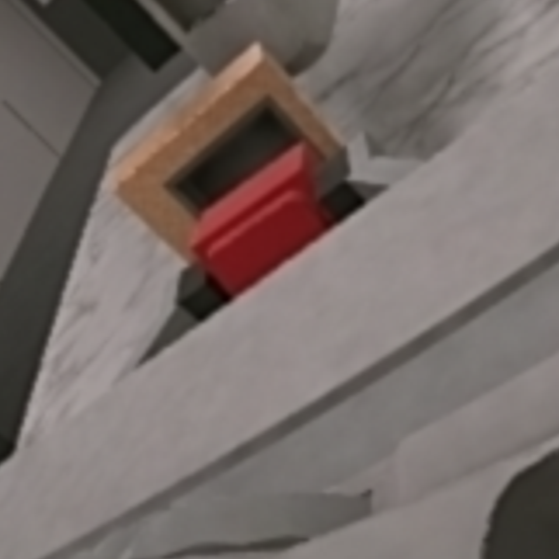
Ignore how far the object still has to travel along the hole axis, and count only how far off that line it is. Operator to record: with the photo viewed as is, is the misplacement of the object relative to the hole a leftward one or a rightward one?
Rightward

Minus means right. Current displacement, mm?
-6.3 mm

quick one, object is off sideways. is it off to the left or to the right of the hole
to the right

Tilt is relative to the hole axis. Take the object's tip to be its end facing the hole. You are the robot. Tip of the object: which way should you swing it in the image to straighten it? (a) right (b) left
b
